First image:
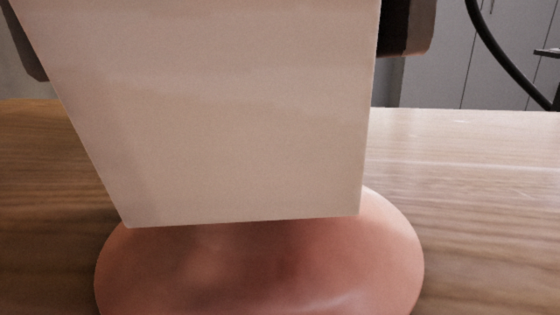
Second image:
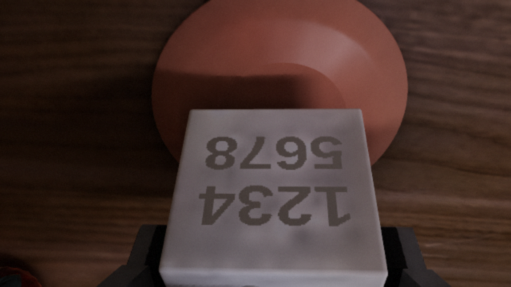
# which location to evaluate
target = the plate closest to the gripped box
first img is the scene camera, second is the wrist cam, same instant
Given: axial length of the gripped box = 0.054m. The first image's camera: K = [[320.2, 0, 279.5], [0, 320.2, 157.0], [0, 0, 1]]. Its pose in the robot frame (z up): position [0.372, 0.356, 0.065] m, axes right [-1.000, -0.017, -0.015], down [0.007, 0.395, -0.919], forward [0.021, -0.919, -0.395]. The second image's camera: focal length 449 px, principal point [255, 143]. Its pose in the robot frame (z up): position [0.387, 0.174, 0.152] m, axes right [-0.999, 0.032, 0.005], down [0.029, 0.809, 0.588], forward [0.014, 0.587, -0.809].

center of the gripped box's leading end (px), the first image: [249, 155]
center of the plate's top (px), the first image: [261, 203]
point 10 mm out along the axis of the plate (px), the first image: [260, 175]
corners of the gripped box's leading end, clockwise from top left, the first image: [181, 117], [328, 107], [360, 217], [124, 230]
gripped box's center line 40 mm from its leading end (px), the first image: [225, 3]
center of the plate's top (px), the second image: [280, 123]
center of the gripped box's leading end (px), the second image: [275, 161]
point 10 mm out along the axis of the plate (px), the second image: [281, 138]
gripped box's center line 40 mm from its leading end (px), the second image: [274, 269]
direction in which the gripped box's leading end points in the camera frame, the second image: [0.04, -0.75, 0.66]
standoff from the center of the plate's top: 18.3 mm
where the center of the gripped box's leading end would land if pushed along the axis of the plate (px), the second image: [273, 131]
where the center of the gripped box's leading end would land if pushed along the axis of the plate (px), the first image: [252, 209]
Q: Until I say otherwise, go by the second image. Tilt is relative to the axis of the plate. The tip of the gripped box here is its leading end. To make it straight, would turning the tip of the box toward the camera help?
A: No
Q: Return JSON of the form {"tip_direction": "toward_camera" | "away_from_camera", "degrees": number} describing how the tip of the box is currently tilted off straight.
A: {"tip_direction": "toward_camera", "degrees": 12}
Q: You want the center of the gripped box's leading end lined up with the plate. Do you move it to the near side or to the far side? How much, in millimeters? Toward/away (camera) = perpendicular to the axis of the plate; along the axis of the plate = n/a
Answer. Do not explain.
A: near side, 3.7 mm
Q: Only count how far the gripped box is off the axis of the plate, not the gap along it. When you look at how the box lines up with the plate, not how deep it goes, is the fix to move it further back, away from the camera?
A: No
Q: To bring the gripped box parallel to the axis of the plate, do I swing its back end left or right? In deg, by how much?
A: right, 4°
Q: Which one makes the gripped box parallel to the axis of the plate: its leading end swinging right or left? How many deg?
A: left, 4°
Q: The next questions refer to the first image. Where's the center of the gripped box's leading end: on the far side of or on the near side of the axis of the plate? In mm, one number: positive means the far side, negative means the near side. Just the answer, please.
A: -3.5
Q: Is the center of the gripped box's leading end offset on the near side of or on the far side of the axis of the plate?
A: near side
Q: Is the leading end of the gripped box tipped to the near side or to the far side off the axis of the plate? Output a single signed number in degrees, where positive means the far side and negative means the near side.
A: 12
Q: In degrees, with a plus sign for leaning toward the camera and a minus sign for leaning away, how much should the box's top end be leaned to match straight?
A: -12°
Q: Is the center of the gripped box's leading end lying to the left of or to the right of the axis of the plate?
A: left
